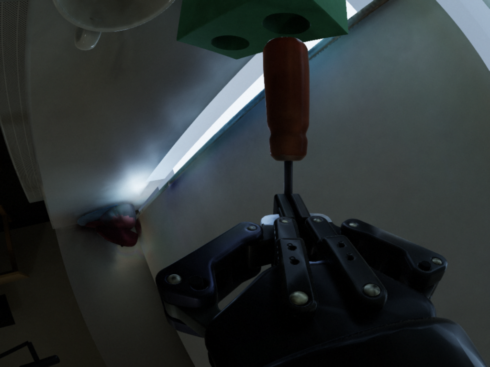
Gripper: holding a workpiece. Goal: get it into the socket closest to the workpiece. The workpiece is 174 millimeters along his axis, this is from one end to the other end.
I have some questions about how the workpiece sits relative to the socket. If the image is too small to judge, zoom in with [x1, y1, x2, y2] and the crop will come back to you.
[110, 0, 400, 290]
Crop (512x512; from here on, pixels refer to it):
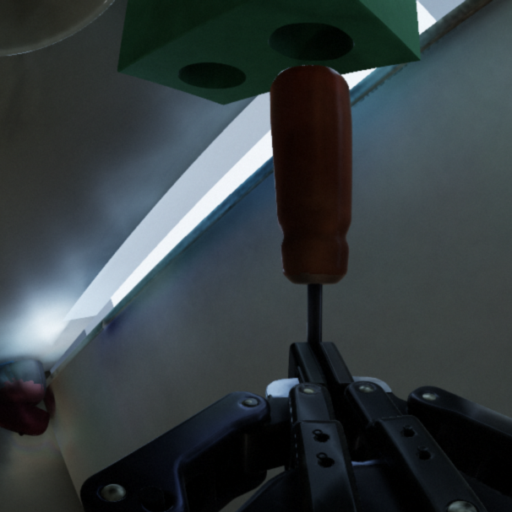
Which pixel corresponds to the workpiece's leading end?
(309, 80)
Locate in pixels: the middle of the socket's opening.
(310, 43)
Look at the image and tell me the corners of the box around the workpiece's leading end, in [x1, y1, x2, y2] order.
[272, 63, 345, 96]
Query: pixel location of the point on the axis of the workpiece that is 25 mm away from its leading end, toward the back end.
(311, 133)
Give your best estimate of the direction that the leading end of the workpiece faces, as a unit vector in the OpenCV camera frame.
[0.00, -1.00, -0.04]
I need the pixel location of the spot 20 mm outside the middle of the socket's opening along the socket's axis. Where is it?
(310, 81)
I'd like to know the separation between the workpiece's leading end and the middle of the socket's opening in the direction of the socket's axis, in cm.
2.19
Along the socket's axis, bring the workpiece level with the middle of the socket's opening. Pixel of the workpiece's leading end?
(309, 37)
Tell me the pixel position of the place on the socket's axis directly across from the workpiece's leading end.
(310, 85)
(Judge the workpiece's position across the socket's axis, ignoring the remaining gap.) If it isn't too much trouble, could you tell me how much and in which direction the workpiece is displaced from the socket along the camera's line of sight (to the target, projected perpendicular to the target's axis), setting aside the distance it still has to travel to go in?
5.4 mm toward the camera
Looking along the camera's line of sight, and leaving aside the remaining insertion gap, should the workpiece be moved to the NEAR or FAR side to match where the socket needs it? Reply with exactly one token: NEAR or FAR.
FAR
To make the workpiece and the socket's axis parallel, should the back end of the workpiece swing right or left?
Left
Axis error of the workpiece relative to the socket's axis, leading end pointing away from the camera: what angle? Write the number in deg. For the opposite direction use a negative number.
5
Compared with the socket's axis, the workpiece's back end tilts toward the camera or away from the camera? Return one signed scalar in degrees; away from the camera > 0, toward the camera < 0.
-5
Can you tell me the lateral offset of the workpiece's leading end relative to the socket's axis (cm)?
0.54
